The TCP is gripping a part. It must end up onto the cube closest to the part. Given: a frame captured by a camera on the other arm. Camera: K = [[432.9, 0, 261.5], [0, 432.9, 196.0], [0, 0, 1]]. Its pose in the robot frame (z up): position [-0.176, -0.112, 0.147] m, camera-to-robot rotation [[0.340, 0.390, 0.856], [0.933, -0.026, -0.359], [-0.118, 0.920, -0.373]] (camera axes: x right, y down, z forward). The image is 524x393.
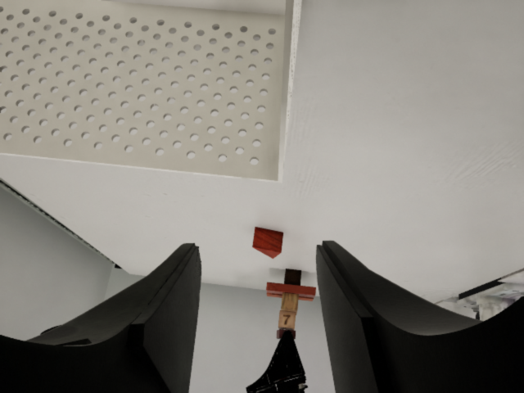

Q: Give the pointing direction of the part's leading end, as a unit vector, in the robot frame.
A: [-0.03, -0.04, -1.00]
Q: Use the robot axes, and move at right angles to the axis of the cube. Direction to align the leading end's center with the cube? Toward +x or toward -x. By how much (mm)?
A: Hard to tell from this view: probably between 3.0 mm -x and 20.0 mm +x. I'd look again from closer, or from another side.
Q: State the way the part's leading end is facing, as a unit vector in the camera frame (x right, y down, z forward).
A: [0.07, -0.93, 0.36]
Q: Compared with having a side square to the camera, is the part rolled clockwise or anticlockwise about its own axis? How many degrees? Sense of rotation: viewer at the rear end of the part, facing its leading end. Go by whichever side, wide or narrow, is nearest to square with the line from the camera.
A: Unclear from this view: probably between 20.0° clockwise and 9.0° anticlockwise. I'd look again from closer, or from another side.
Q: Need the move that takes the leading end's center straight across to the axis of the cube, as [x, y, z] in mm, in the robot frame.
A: [-0.5, 0.2, 0.0]
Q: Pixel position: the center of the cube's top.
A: [286, 328]
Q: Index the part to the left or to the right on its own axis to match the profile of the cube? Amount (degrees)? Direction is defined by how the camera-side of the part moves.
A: Unclear from this view: probably between 34.0° left and 5.0° left. A closer look or another angle would help.
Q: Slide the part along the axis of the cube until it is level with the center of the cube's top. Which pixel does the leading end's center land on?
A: [286, 328]
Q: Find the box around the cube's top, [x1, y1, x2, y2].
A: [278, 327, 294, 330]
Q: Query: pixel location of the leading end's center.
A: [286, 330]
